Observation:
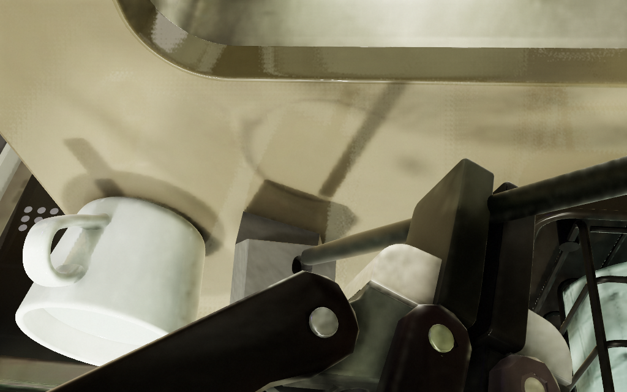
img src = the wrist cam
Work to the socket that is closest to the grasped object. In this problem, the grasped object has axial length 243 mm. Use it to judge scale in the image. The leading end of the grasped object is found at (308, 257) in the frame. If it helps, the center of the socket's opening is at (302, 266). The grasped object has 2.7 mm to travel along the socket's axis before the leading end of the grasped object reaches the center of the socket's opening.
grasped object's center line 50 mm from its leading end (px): (335, 250)
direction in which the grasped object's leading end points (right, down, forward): [-0.23, 0.16, 0.96]
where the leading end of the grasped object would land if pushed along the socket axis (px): (306, 257)

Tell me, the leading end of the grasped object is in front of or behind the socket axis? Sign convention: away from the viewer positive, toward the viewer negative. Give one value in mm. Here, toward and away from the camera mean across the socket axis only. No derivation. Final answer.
2.9

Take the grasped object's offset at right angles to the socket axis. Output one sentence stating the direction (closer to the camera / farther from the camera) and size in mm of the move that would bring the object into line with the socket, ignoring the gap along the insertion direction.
Move it 2.9 mm closer to the camera.

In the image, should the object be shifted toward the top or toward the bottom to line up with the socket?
Toward the bottom

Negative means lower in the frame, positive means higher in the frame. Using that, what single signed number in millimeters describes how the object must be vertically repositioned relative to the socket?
-3.7 mm

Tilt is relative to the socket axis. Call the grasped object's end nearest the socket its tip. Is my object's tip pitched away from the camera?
Yes.
